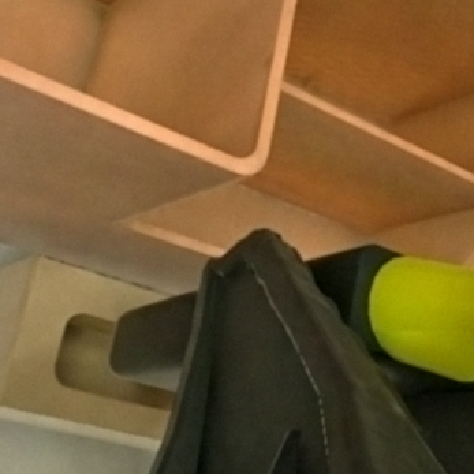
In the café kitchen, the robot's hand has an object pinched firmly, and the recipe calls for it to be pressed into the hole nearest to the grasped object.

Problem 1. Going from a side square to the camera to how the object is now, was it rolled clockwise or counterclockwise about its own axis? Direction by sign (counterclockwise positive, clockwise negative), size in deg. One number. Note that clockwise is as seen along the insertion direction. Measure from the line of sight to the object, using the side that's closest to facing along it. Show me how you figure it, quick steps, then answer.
Across its leading end, its midline runs from (162, 389) to (176, 326)
Square to the camera, that would run from (174, 389) to (165, 325)
So it's rolled about 22° clockwise
So: -22

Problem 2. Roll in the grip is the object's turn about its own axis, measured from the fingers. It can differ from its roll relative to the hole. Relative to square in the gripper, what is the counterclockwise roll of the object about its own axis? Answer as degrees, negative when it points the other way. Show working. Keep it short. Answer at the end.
Across its leading end, its midline runs from (162, 389) to (176, 326)
Square in the fingers, that would run from (163, 389) to (176, 326)
So it's rolled about 1° clockwise
So: -1

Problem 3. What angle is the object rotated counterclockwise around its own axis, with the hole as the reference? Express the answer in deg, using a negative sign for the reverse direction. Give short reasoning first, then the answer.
Across its leading end, its midline runs from (162, 389) to (176, 326)
Matched to the hole, that would run from (162, 389) to (176, 326)
So it's rolled about 0°
So: 0

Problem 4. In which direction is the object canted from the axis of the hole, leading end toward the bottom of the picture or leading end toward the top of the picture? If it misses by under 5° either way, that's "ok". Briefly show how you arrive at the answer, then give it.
Leading end at (169, 357)
50 mm back along its center line: (327, 335)
If it were straight, that would be at (327, 340)
The difference has a component of 4.6 px toward the top of the picture
At about 6.92 px/mm, that's 4.6 / 6.92 = 0.7 mm
Its back end leans asin(0.7 / 50) = 1° that way, so its leading end points toward the bottom of the picture
So: ok

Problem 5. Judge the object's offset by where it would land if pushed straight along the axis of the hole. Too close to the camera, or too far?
Too far.
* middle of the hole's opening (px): (128, 363)
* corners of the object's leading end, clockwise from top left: (115, 308), (232, 343), (220, 403), (99, 373)
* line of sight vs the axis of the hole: 24°
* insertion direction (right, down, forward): [-0.65, 0.09, 0.75]
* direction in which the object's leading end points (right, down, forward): [-0.65, 0.11, 0.75]
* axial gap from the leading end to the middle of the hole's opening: 12.0 mm
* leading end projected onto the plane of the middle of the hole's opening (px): (141, 360)
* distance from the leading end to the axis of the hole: 2.8 mm
